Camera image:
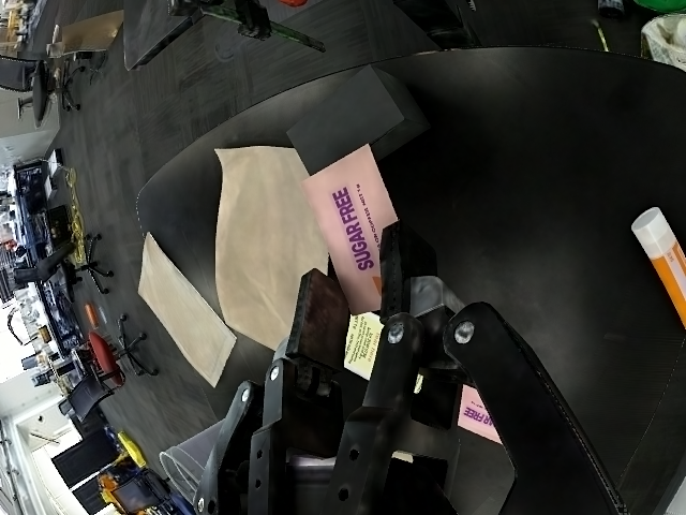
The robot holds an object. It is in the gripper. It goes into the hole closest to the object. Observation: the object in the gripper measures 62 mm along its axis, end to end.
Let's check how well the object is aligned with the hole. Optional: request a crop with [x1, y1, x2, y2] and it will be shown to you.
[200, 50, 480, 330]
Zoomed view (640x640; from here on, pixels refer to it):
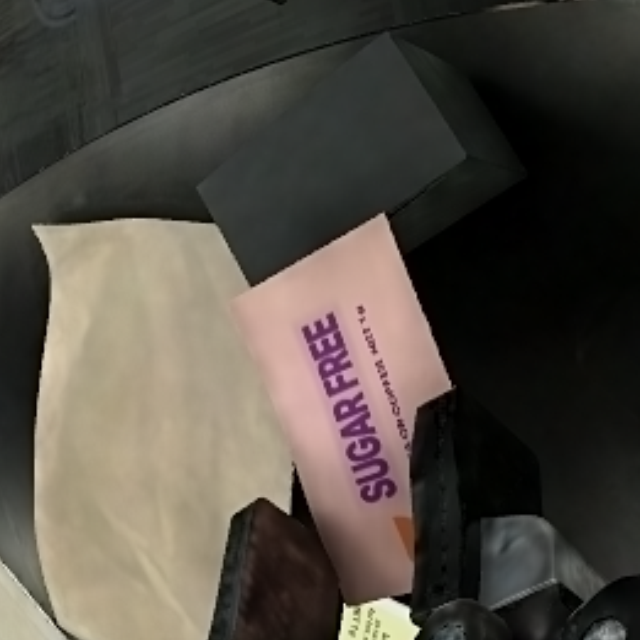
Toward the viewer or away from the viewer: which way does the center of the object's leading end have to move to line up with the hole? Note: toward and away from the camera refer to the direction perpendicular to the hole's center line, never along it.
away
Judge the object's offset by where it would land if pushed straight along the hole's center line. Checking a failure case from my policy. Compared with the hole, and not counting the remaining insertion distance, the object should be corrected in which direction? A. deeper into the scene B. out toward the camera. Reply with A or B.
A
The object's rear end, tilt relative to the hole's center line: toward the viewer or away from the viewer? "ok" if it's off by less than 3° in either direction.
ok
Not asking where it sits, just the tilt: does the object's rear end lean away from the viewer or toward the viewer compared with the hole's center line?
toward
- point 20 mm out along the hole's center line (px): [412, 318]
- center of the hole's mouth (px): [364, 234]
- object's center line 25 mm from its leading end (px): [353, 391]
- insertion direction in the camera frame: [-0.47, -0.88, 0.00]
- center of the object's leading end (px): [302, 257]
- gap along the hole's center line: 4.5 mm
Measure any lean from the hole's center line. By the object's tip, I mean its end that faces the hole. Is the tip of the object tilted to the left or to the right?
The tip is tilted to the right.
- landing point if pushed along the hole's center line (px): [290, 236]
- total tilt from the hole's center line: 8°
